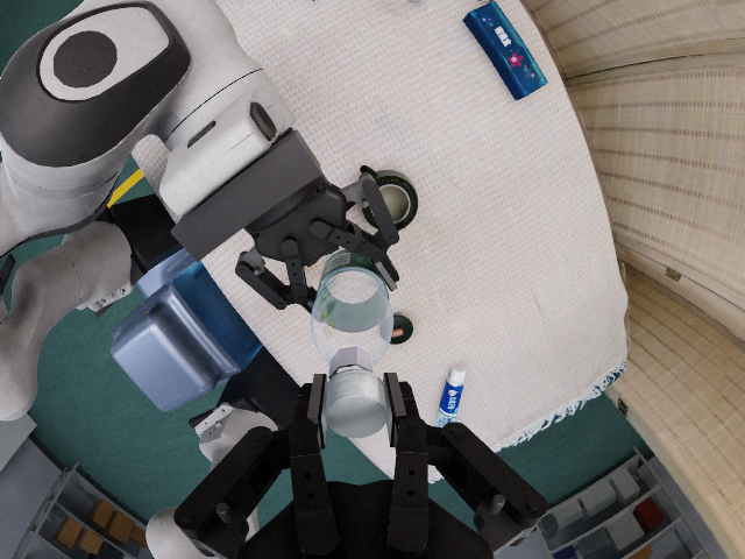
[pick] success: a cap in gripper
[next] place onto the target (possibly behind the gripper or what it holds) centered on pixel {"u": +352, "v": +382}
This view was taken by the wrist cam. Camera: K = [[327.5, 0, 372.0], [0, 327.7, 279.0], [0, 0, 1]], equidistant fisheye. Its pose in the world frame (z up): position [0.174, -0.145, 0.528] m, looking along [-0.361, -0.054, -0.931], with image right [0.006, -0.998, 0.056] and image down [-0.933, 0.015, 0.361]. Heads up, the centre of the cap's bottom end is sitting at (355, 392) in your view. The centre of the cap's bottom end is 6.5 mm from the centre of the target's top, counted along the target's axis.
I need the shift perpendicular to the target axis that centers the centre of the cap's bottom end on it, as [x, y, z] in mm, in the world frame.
[2.2, 1.9, 0.0]
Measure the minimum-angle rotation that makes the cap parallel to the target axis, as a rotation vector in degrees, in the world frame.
[0, 0, 0]
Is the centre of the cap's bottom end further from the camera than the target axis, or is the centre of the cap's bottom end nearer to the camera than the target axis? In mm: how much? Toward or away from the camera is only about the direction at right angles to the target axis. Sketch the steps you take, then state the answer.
Leading end at (355, 392), target at (352, 382)
Gap along the axis ≈ 6.5 mm
Pushed straight on, it lands at (355, 384)
Its miss has a component of 2.8 px further from the camera
Scale that way ≈ 1.32 px/mm
Offset = 2.8 / 1.32 = 2.1 mm
Final answer: 2.1 mm further
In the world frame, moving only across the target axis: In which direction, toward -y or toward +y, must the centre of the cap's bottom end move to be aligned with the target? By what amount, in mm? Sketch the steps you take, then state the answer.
Move to the right ≈ -1.9 mm, along [-0.01, -1.00, 0.00]
Move further from the camera ≈ -2.1 mm, along [-1.00, 0.01, 0.00]
y: -1.9 × -1.0 + -2.1 × 0.01 = 1.9 mm
Final answer: 1.9 mm +y
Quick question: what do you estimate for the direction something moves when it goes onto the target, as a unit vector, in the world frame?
[0.00, 0.00, -1.00]
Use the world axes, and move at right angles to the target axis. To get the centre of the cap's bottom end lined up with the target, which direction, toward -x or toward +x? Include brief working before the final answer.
Move to the right ≈ -1.9 mm, along [-0.01, -1.00, 0.00]
Move further from the camera ≈ -2.1 mm, along [-1.00, 0.01, 0.00]
x: -1.9 × -0.01 + -2.1 × -1.0 = 2.1 mm
Final answer: +x
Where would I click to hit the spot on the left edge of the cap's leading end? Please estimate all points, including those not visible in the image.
(325, 392)
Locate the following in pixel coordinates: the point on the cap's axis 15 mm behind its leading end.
(356, 410)
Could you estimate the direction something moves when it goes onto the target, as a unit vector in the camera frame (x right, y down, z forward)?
[-0.06, -0.36, 0.93]
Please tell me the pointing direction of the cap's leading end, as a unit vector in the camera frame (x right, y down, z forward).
[-0.06, -0.37, 0.93]
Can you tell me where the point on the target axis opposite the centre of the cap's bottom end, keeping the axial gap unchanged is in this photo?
(352, 389)
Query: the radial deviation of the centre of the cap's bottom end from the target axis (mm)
2.9
